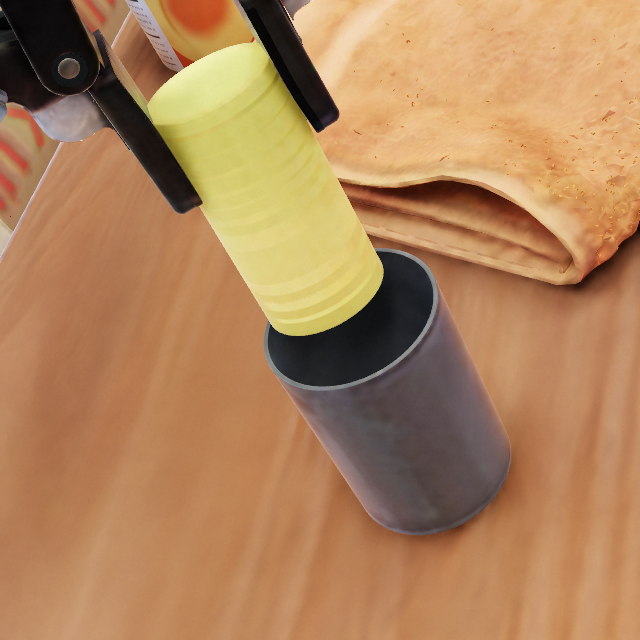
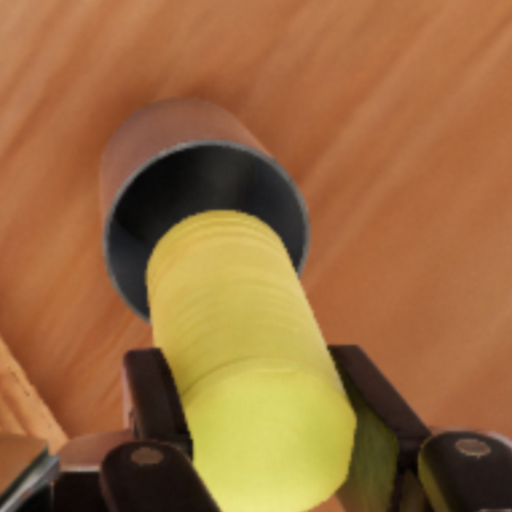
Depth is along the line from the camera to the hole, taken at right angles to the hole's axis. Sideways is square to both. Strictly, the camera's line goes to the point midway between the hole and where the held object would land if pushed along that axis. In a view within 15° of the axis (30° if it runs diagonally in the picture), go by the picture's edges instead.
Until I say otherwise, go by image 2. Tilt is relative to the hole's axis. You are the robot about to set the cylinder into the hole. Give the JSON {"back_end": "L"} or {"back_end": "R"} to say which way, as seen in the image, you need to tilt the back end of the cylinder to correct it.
{"back_end": "R"}
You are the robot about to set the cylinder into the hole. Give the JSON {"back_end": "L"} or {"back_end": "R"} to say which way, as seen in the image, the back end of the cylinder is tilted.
{"back_end": "L"}
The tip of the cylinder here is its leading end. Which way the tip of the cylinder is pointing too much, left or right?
It points too much to the right.
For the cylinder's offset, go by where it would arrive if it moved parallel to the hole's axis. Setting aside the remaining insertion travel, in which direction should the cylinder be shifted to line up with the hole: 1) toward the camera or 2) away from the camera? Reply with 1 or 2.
1
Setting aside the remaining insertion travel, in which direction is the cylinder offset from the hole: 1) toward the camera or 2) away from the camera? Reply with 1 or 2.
2
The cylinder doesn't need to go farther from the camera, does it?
No, it doesn't.
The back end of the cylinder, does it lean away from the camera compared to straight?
Yes
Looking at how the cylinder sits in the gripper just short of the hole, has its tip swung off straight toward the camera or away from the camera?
Its tip has swung 7.9° toward the camera.
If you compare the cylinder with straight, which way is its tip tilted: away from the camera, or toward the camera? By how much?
Toward the camera, 7.9 degrees
